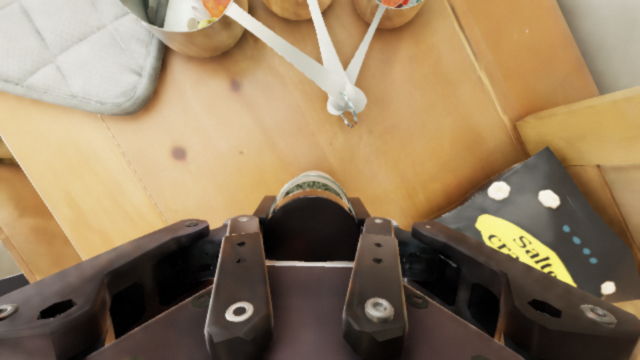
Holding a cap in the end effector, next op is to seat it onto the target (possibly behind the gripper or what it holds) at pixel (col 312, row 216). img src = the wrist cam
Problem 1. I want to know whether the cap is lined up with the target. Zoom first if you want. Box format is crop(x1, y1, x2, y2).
crop(210, 130, 400, 320)
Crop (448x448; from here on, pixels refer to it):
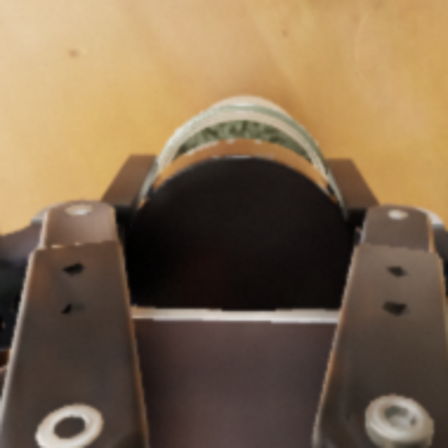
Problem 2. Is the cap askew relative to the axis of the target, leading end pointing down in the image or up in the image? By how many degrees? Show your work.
Leading end at (241, 239)
10 mm back along its center line: (239, 261)
If it were straight, that would be at (240, 253)
The difference has a component of 8.0 px down in the image
At about 5.03 px/mm, that's 8.0 / 5.03 = 1.6 mm
Its back end leans asin(1.6 / 10) = 9° that way, so its leading end points up in the image
Answer: 9° up
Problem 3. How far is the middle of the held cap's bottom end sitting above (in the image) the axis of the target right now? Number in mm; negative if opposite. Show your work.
Leading end at (241, 239), target at (240, 204)
Gap along the axis ≈ 5.4 mm
Pushed straight on, it lands at (241, 232)
Its miss has a component of 28.2 px down in the image
Scale that way ≈ 4.45 px/mm
Offset = 28.2 / 4.45 = 6.3 mm
Answer: -6.3
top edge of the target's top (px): (240, 113)
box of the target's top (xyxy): [151, 115, 330, 292]
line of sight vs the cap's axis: 25°
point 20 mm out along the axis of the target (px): (239, 228)
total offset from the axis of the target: 6.3 mm
